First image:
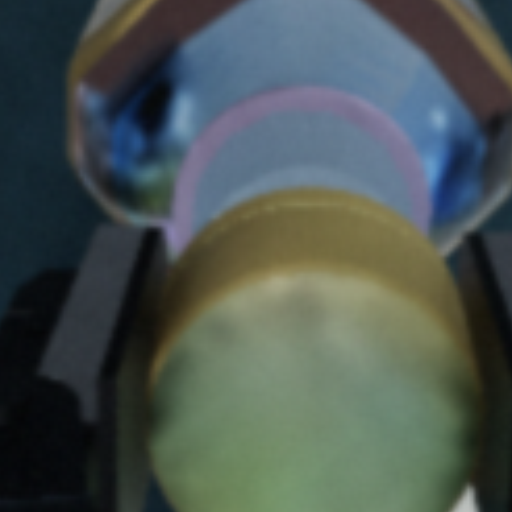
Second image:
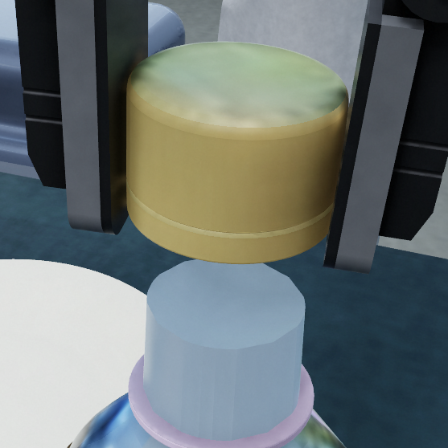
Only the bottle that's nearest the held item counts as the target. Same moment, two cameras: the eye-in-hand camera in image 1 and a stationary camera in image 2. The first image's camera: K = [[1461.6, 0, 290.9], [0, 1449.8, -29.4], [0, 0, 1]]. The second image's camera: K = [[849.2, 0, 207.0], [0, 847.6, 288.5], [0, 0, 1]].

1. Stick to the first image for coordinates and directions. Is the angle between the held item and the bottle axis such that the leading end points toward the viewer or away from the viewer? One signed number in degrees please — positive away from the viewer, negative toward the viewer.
1
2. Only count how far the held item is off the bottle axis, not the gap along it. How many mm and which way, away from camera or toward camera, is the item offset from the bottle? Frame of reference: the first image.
2 mm toward the camera.
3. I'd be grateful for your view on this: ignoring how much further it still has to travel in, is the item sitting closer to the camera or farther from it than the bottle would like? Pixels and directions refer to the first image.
closer
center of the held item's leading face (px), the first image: (310, 329)
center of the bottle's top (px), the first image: (306, 273)
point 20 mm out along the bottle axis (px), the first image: (309, 351)
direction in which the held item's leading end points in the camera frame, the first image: [0.00, -0.19, 0.98]
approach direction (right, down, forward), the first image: [-0.01, -0.21, 0.98]
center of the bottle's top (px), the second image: (226, 299)
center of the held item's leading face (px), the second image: (230, 207)
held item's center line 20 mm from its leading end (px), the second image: (239, 85)
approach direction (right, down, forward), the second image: [-0.04, 0.82, 0.57]
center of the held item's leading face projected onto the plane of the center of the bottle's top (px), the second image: (223, 306)
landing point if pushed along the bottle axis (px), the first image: (306, 257)
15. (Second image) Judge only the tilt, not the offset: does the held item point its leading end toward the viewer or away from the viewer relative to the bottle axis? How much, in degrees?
away, 1°
